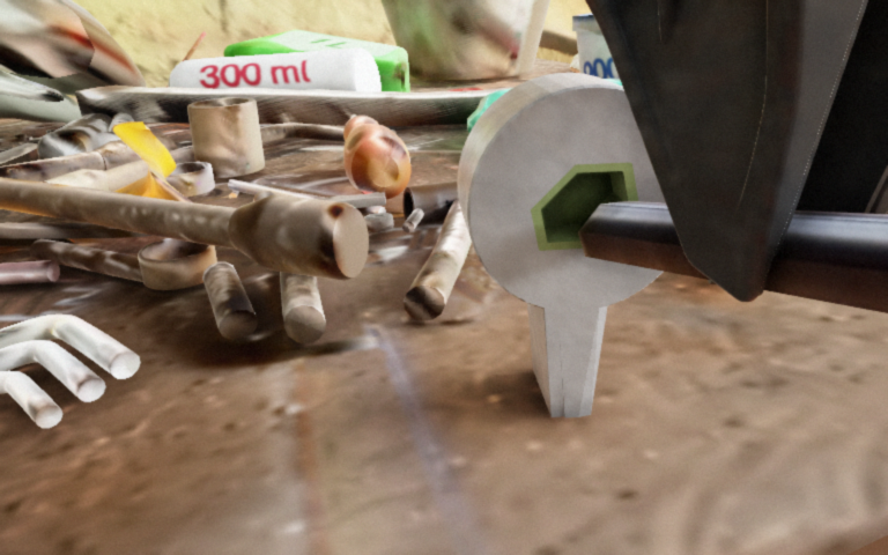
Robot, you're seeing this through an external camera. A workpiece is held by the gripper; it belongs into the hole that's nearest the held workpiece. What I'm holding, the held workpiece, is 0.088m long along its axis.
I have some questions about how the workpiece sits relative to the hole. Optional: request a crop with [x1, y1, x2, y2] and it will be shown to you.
[510, 140, 690, 320]
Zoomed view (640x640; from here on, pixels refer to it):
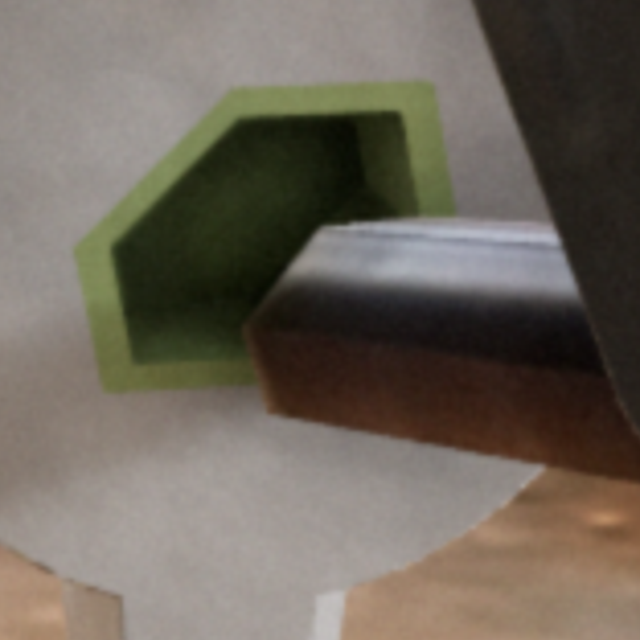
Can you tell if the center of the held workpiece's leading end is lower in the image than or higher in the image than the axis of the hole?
lower
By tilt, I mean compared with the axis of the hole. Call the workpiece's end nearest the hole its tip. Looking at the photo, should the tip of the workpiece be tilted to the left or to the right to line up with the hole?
To the right.
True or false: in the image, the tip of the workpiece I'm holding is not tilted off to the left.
False
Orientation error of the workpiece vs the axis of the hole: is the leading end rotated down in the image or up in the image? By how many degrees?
down, 14°
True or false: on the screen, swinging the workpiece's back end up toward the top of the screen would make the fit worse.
True
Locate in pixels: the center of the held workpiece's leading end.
(334, 313)
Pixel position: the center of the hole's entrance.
(267, 239)
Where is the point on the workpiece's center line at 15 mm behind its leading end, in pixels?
(511, 331)
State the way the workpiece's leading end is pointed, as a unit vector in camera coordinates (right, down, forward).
[-0.36, -0.13, 0.92]
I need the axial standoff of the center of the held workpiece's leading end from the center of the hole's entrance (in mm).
2 mm
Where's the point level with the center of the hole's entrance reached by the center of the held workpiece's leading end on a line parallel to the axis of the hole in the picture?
(321, 298)
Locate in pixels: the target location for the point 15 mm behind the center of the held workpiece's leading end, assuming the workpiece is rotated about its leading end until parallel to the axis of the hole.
(426, 411)
